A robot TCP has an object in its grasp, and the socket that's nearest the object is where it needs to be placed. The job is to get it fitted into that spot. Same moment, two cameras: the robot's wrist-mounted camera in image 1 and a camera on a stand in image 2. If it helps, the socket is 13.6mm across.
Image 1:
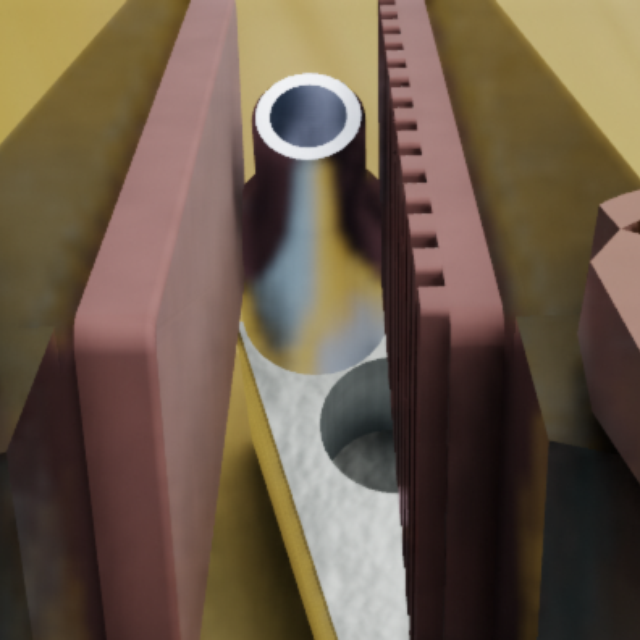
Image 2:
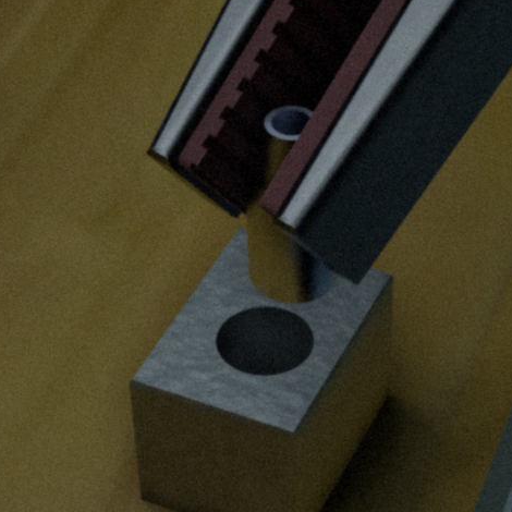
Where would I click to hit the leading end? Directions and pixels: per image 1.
(316, 312)
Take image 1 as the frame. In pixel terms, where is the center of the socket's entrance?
(396, 423)
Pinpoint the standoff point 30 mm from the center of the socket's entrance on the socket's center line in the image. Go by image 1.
(405, 235)
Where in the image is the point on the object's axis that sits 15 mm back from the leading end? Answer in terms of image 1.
(312, 204)
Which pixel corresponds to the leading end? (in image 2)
(293, 274)
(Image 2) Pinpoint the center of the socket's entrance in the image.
(265, 340)
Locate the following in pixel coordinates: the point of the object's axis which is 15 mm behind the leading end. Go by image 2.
(292, 186)
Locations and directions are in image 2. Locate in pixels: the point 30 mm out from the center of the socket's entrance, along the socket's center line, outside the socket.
(259, 173)
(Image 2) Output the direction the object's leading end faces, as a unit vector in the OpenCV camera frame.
[-0.05, 0.66, 0.75]
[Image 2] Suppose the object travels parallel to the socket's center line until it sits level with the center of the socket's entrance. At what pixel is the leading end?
(295, 367)
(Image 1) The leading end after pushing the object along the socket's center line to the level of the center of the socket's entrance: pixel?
(321, 411)
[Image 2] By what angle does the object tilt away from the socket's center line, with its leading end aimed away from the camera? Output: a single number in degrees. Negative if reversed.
-1
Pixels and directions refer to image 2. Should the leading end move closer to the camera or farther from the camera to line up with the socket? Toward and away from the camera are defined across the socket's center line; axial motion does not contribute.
Farther
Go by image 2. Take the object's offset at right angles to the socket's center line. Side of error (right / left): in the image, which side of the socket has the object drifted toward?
Right
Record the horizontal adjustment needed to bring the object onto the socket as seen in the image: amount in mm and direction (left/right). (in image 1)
7 mm right
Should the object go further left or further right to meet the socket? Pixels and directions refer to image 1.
right
